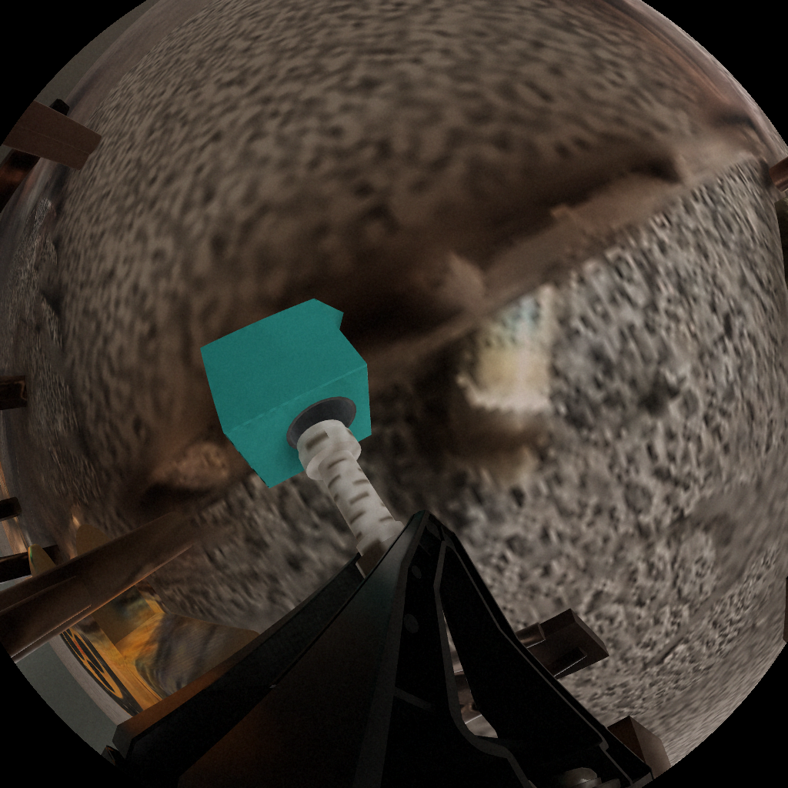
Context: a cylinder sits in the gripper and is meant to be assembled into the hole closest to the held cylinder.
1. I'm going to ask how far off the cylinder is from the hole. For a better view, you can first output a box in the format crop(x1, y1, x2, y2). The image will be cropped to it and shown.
crop(180, 350, 450, 620)
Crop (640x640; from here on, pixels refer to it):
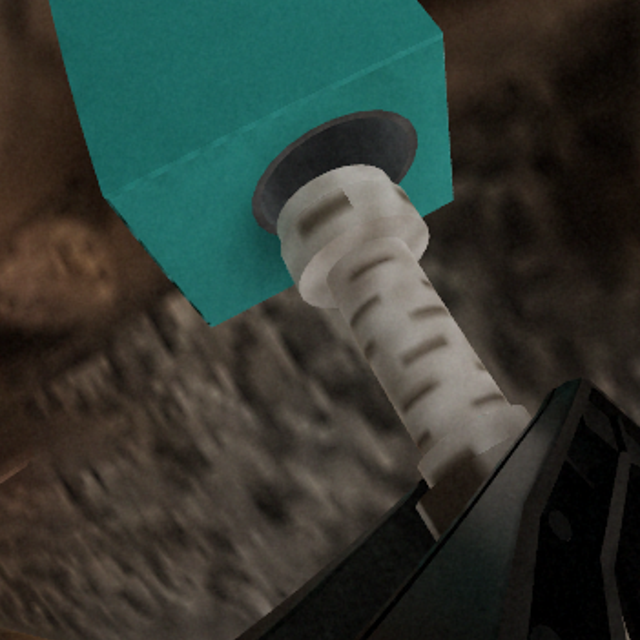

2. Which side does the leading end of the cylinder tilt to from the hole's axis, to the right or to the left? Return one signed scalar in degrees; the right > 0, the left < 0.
1

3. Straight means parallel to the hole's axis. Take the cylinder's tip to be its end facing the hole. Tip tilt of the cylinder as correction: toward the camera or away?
As correction, the tip should be tilted 3° toward the camera.

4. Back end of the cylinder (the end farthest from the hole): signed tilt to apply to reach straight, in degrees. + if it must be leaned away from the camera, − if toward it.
3°

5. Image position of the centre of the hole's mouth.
[337, 178]

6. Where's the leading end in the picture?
[333, 206]

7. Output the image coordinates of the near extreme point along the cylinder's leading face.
[313, 175]

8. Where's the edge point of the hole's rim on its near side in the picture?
[313, 135]

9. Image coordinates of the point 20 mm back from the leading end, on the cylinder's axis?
[402, 326]

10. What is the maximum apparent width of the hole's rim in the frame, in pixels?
165

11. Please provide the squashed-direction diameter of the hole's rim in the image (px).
90

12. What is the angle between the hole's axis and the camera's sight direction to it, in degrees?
58

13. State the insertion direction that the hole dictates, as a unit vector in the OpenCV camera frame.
[-0.55, -0.68, 0.49]

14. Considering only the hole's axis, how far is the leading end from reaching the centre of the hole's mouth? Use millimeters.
4.4 mm

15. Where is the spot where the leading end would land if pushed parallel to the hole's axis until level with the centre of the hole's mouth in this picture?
[319, 183]

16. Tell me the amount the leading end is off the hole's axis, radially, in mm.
2.8
